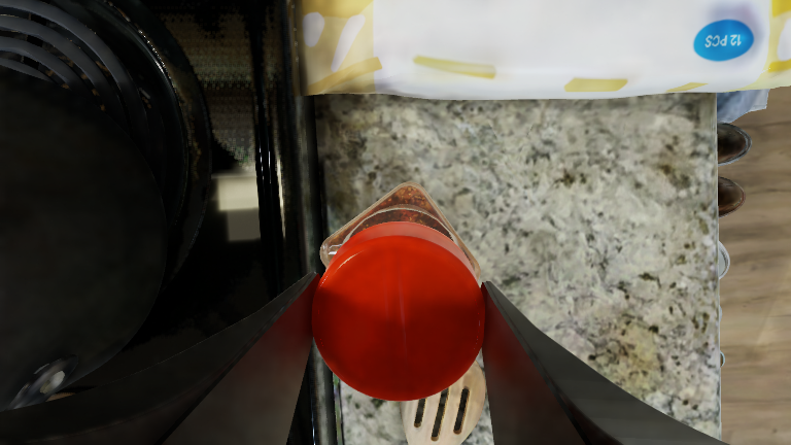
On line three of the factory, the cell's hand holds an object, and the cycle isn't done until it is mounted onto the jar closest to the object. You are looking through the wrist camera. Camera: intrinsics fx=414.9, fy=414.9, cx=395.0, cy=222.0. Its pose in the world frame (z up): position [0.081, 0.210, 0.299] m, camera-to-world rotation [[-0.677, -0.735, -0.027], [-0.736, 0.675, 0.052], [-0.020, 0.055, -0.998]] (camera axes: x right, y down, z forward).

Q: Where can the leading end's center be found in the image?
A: (399, 298)

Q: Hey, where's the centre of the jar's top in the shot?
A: (400, 277)

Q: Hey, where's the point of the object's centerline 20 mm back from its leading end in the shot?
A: (398, 321)

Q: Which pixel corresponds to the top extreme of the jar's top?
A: (400, 208)

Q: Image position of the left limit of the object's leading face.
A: (321, 297)

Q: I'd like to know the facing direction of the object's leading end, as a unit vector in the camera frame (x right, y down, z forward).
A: [0.03, -0.19, 0.98]

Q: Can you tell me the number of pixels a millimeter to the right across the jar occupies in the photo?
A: 2.7

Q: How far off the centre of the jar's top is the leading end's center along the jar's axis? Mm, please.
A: Can't tell exactly from nearly end-on: probably 0 to 15 mm. A look from the side would help.

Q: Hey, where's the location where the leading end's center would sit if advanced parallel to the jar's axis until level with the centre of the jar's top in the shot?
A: (399, 295)

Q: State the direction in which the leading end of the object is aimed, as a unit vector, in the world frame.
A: [0.09, -0.10, -0.99]

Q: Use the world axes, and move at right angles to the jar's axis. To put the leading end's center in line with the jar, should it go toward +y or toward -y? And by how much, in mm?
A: -y, 5 mm

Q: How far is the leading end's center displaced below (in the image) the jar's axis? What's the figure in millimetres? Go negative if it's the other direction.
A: +7

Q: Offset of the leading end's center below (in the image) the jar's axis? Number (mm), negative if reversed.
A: +7

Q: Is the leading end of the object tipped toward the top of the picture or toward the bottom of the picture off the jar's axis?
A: up

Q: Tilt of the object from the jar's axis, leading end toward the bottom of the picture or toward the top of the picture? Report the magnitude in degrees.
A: up, 8°

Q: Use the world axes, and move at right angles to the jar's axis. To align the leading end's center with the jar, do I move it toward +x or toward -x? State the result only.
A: +x

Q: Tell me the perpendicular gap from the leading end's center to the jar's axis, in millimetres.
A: 7 mm
